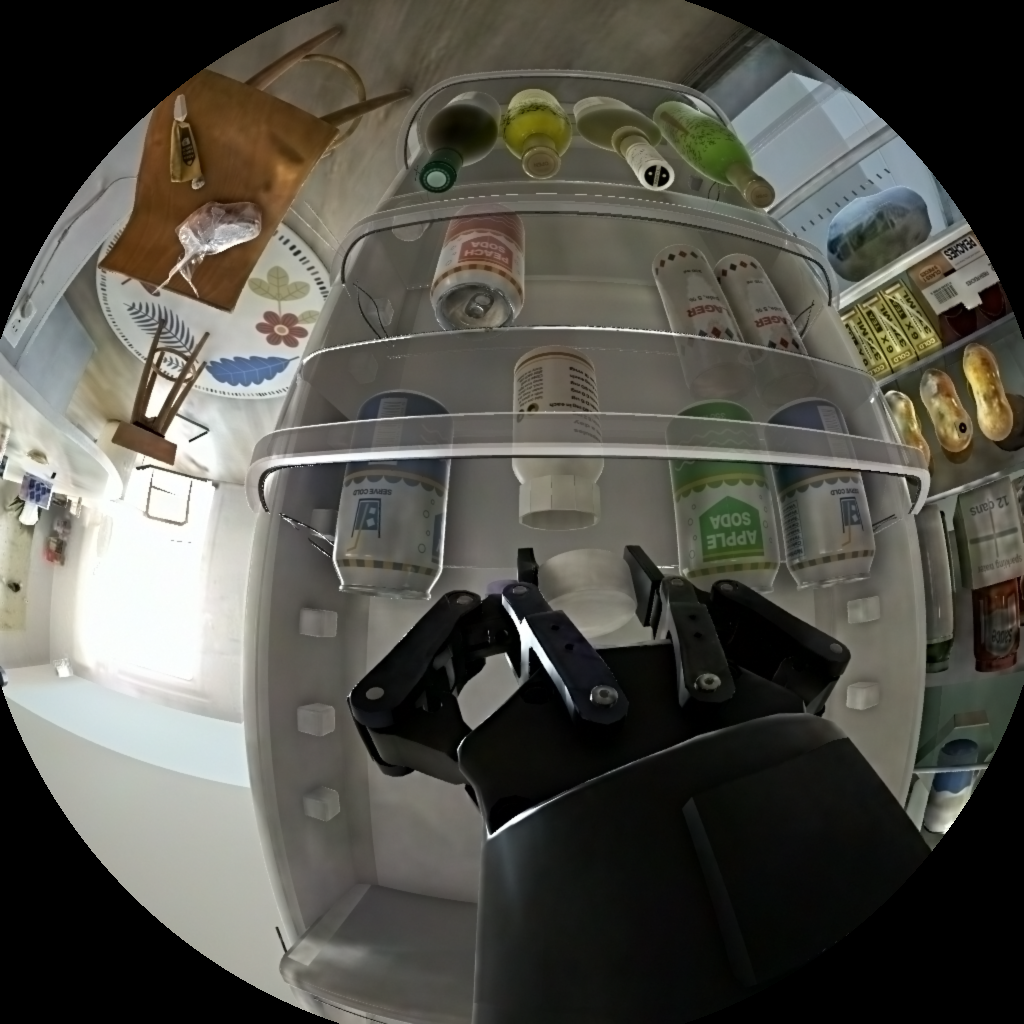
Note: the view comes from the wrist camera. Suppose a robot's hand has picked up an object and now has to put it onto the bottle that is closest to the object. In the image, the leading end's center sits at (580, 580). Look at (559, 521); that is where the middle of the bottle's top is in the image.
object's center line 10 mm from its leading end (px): (583, 599)
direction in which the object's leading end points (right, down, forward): [-0.01, -0.70, 0.72]
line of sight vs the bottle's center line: 75°
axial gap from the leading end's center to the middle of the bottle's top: 27.4 mm
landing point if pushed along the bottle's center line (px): (580, 520)
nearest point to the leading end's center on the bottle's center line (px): (559, 580)
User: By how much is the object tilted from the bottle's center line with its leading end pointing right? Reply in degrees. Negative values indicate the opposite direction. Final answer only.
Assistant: -6
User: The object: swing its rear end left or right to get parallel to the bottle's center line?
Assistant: left
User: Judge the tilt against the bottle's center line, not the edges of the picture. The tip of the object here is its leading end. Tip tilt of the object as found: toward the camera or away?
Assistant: As found, the tip is tilted 29° away from the camera.
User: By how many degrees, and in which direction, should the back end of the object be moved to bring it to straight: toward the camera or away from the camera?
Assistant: 29°, away from the camera
